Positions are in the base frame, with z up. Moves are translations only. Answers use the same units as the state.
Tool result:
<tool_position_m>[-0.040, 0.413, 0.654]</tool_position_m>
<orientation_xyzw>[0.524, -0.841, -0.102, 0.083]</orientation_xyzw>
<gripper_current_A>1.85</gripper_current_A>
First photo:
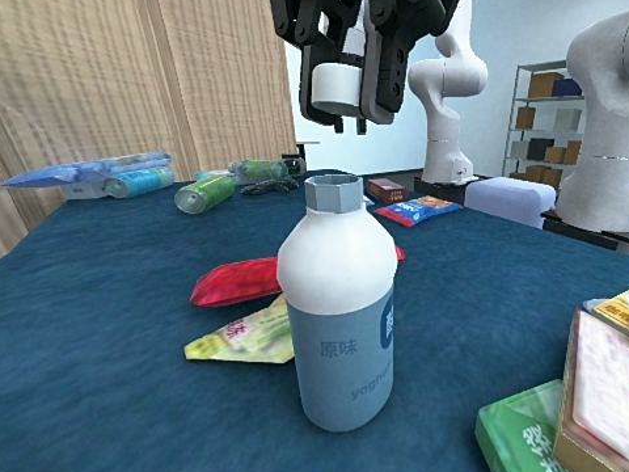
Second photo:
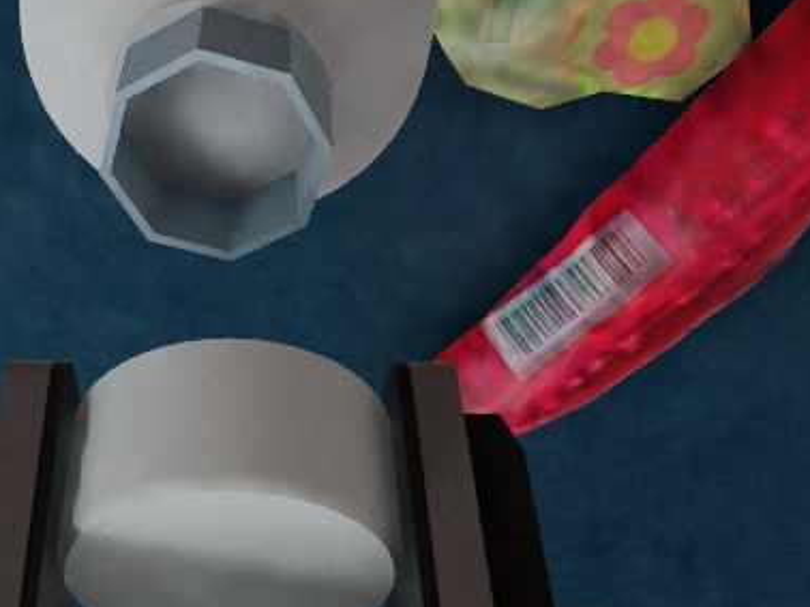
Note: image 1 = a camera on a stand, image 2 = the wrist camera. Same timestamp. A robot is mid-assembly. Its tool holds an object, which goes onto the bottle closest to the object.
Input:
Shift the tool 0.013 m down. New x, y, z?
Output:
[-0.040, 0.413, 0.641]
